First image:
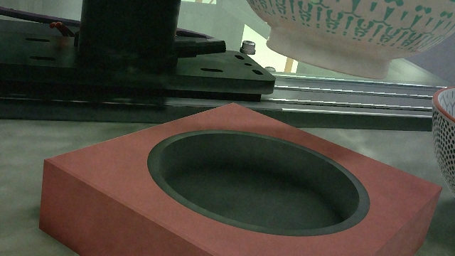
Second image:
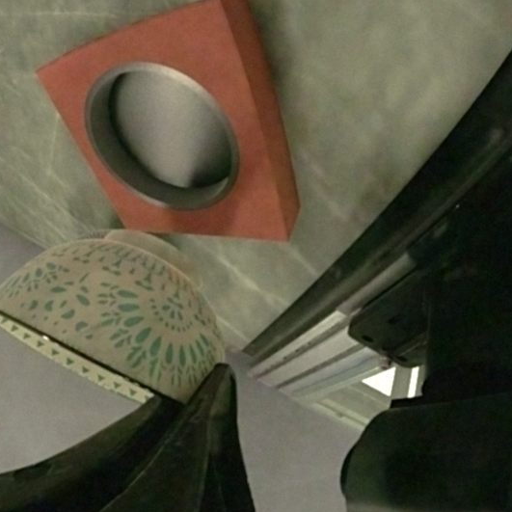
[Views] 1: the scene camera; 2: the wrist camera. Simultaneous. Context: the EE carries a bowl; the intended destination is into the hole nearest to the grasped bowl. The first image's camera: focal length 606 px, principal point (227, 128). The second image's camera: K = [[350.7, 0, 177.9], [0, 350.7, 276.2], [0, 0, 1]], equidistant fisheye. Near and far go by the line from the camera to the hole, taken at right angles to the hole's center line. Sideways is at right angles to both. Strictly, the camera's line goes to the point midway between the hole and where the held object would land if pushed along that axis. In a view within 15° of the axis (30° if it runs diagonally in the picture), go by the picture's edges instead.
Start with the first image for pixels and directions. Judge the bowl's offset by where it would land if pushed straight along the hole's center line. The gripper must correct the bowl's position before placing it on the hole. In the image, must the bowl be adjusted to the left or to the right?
To the left
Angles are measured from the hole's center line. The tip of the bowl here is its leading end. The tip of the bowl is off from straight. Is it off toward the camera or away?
toward
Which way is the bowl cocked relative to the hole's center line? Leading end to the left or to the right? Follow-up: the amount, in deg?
3 degrees left
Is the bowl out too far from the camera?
Yes
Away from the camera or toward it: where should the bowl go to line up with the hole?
Toward it
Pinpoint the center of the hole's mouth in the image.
(258, 174)
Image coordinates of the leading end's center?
(325, 61)
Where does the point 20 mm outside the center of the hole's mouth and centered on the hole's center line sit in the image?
(269, 128)
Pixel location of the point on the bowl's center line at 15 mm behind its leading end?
(335, 27)
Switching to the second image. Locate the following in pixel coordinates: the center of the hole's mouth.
(155, 144)
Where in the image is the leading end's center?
(153, 262)
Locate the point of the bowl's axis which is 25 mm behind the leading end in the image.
(130, 305)
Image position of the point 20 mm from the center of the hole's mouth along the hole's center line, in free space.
(134, 166)
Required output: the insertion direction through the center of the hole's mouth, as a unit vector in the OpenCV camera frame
[0.45, -0.75, 0.49]
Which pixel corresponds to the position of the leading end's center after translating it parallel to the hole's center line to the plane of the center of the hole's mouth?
(188, 209)
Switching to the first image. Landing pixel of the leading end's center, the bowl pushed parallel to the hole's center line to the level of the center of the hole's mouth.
(304, 147)
